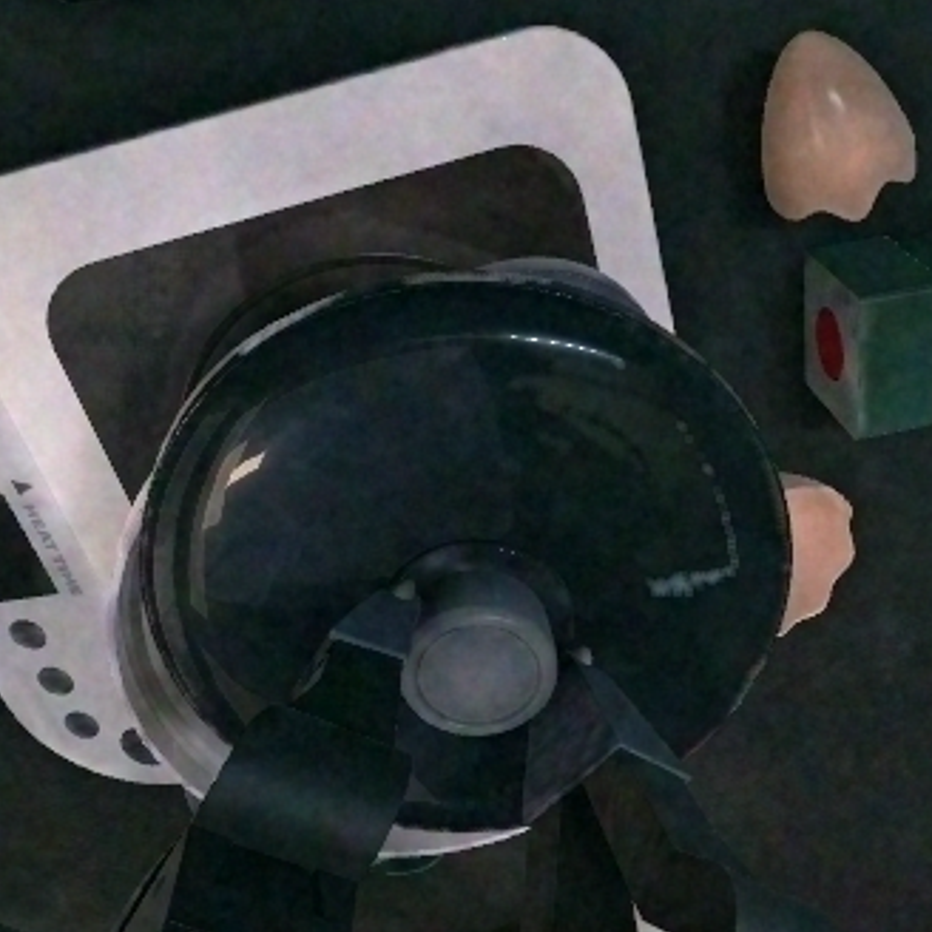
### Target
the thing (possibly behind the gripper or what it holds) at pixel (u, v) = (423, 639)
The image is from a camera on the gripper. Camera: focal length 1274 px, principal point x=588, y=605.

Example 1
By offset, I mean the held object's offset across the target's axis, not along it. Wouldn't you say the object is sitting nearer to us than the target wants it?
Yes
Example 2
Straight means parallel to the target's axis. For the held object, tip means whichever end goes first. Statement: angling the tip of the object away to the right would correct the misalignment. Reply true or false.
false
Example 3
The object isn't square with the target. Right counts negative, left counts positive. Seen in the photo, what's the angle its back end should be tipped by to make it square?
-7°
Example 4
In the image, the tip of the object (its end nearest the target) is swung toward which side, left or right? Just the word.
right
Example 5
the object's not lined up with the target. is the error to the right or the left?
to the right
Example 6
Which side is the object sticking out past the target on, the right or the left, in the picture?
right
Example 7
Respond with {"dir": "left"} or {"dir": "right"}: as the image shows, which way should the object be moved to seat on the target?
{"dir": "left"}
